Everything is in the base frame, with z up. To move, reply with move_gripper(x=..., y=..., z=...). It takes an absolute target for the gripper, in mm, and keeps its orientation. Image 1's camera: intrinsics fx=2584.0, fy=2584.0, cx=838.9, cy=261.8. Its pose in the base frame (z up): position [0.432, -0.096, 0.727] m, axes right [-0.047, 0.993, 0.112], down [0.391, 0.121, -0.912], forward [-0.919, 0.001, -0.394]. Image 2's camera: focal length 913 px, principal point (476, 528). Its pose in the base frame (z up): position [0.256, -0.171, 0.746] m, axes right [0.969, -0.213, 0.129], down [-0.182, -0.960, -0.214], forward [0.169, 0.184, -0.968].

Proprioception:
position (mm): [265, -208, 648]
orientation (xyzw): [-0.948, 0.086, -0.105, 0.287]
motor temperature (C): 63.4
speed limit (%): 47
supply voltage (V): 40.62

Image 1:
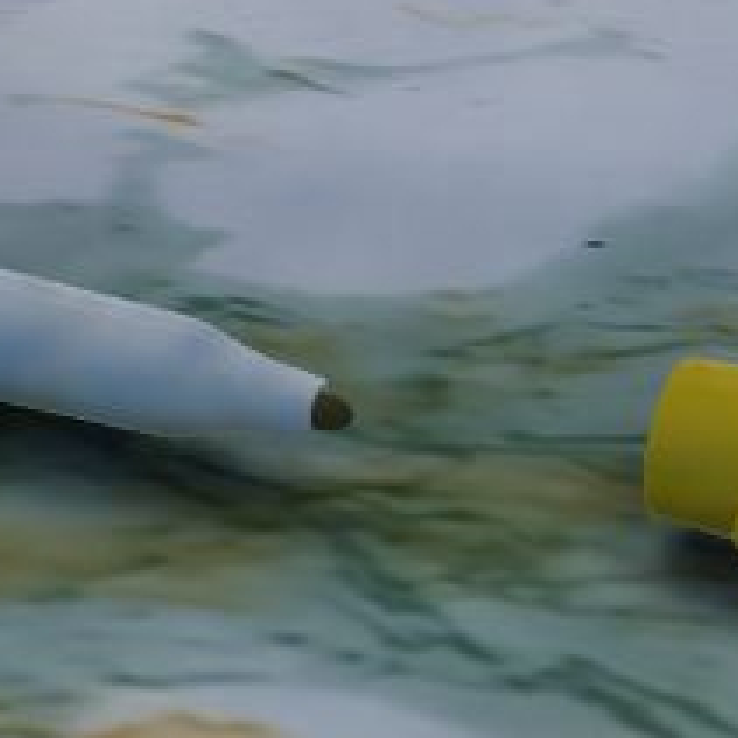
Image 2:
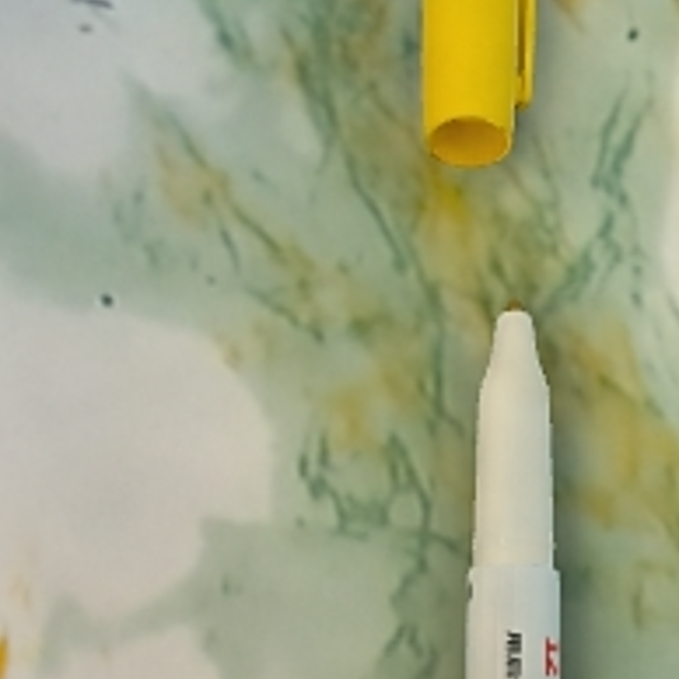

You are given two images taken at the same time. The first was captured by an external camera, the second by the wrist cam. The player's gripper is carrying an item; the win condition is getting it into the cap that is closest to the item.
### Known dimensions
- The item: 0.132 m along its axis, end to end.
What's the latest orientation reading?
[-0.948, 0.086, -0.105, 0.287]
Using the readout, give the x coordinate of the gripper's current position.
265
